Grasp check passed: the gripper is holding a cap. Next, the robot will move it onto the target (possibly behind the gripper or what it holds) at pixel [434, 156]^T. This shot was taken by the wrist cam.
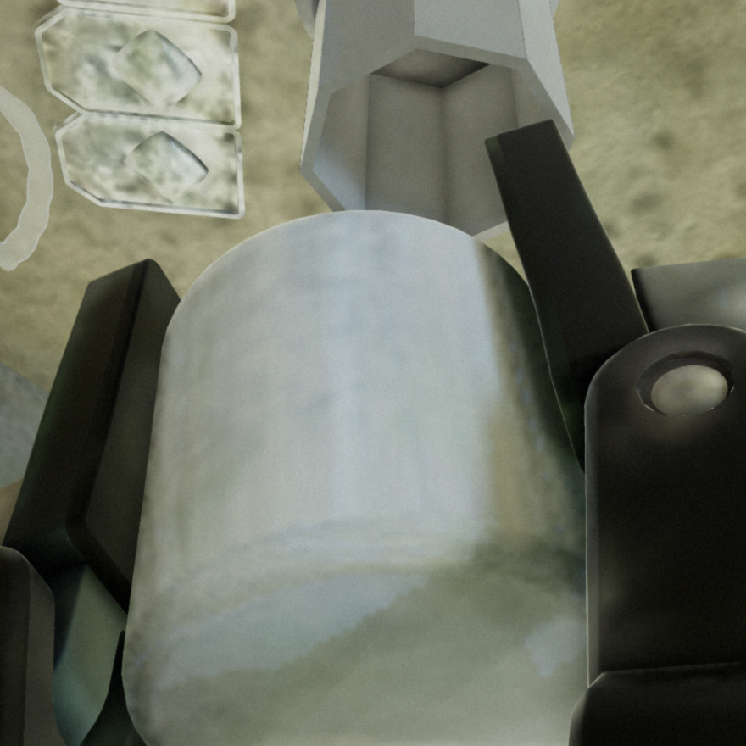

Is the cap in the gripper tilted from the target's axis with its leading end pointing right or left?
left
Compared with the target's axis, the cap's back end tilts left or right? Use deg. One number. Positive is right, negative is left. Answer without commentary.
+4
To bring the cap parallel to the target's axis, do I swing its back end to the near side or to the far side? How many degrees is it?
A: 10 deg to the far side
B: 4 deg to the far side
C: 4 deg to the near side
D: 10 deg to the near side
A
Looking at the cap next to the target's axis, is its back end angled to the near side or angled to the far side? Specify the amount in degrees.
near side, 10 deg
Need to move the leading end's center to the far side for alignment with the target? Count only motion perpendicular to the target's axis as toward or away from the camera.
no
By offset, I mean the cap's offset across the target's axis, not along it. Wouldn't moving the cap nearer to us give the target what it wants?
Yes
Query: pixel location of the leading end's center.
[356, 358]
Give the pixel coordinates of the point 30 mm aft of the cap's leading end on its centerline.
[371, 629]
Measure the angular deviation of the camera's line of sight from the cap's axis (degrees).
40 deg
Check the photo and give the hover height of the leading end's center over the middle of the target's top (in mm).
27 mm
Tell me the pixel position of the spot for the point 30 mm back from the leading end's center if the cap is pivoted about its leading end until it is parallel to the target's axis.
[344, 667]
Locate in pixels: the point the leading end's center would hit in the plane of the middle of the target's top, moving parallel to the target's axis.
[363, 175]
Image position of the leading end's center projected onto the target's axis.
[440, 339]
